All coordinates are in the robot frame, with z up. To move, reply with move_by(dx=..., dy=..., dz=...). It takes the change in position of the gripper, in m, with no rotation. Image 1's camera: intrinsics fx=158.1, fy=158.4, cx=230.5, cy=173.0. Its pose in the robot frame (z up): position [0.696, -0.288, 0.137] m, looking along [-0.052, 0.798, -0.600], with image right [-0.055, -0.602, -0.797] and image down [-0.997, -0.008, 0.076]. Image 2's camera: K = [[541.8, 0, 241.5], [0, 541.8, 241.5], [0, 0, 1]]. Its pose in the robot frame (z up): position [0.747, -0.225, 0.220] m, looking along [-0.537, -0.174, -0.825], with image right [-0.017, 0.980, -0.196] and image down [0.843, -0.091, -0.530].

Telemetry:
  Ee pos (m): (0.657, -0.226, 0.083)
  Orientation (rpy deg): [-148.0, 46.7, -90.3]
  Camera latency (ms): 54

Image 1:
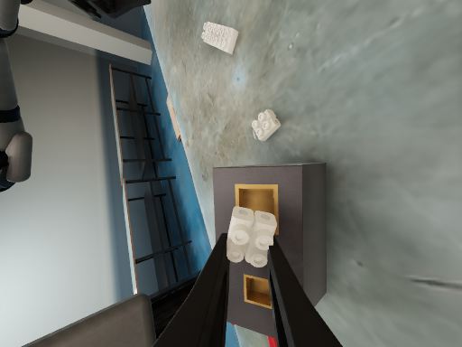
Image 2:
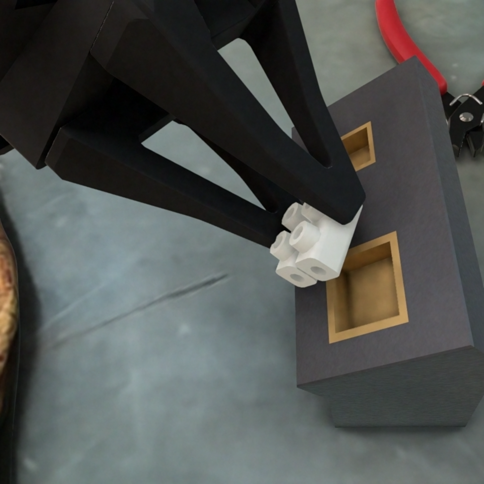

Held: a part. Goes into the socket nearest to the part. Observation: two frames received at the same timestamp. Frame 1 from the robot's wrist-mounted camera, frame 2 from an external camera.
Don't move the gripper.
move_by(dx=0.000, dy=0.000, dz=0.000)

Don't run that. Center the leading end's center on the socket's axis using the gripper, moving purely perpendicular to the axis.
move_by(dx=0.006, dy=-0.001, dz=0.000)
